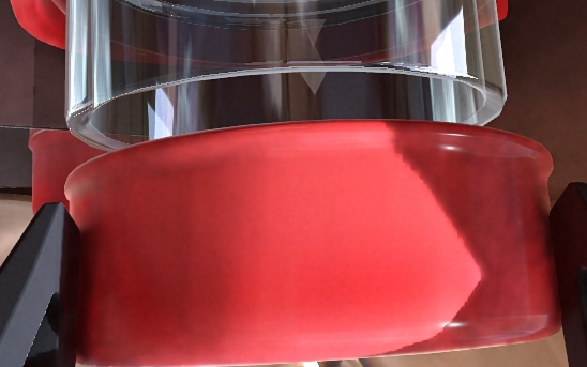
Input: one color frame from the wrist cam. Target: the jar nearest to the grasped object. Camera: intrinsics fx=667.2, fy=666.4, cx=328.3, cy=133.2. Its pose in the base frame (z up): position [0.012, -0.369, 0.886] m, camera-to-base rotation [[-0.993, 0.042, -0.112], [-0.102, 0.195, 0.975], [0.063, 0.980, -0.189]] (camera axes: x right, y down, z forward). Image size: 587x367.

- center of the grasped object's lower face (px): (311, 184)
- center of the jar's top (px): (291, 130)
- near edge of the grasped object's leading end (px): (312, 119)
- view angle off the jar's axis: 79°
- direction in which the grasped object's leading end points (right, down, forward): [-0.06, -0.96, 0.26]
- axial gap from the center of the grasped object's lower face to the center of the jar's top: 12.5 mm
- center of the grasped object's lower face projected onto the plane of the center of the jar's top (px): (308, 133)
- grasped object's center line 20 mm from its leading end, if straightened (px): (316, 269)

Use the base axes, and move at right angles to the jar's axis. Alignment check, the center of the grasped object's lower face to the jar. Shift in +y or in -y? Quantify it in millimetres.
4.7 mm -y

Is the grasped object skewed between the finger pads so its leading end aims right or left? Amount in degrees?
1° left

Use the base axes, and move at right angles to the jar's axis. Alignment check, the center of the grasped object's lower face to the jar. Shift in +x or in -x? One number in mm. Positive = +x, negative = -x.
4.5

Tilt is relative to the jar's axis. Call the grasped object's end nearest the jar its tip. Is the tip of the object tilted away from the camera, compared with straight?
Yes

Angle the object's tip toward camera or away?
toward

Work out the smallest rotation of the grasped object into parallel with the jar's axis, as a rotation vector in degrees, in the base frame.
[-4, -1, 0]

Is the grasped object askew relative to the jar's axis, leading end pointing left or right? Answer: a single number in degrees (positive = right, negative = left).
0

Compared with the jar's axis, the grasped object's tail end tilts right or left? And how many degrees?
0°

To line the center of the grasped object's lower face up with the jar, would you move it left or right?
left

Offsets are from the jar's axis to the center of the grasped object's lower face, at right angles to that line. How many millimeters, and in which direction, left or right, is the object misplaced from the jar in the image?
4.1 mm, right

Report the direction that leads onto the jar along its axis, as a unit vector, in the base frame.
[0.00, 0.00, -1.00]

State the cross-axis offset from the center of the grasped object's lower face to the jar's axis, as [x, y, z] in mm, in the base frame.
[4.5, -4.7, 0.0]

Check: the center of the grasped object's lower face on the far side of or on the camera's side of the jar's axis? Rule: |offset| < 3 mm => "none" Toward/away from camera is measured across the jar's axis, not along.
far side

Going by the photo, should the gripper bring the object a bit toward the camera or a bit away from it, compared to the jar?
A bit toward the camera, 5.0 mm.
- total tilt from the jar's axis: 4°
